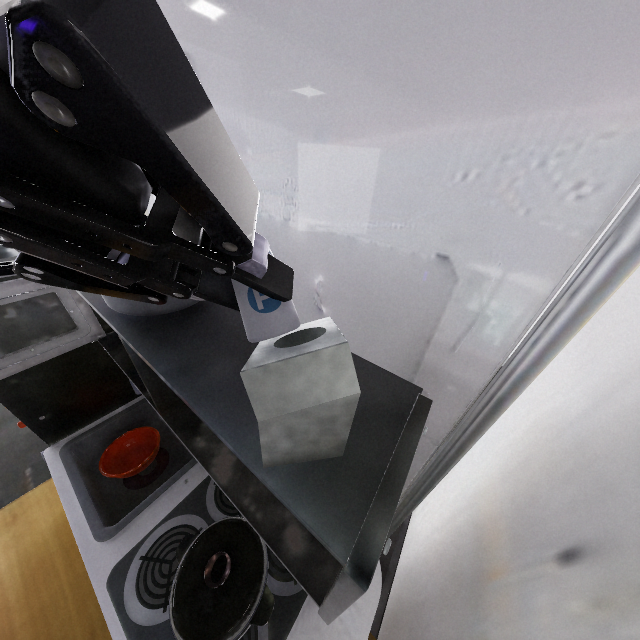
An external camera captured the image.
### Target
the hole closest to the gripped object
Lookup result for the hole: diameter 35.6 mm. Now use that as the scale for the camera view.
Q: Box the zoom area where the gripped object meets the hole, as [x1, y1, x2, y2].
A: [220, 270, 380, 430]
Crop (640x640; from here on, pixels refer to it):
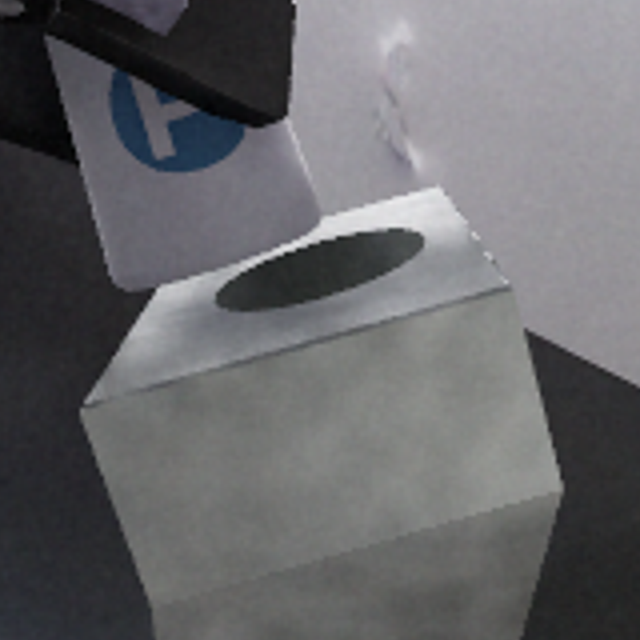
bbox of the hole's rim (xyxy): [214, 228, 425, 311]
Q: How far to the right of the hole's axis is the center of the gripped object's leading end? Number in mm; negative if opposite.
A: -14.3
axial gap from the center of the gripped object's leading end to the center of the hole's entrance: 5.5 mm
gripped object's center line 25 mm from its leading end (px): (175, 110)
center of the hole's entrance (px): (320, 266)
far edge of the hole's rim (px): (308, 244)
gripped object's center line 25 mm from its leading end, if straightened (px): (177, 109)
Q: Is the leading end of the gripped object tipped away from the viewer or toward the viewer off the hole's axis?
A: toward
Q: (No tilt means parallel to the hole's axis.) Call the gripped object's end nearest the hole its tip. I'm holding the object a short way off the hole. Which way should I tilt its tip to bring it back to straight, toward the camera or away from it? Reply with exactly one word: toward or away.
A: away
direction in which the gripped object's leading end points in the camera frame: [0.30, 0.95, 0.09]
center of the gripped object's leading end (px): (225, 258)
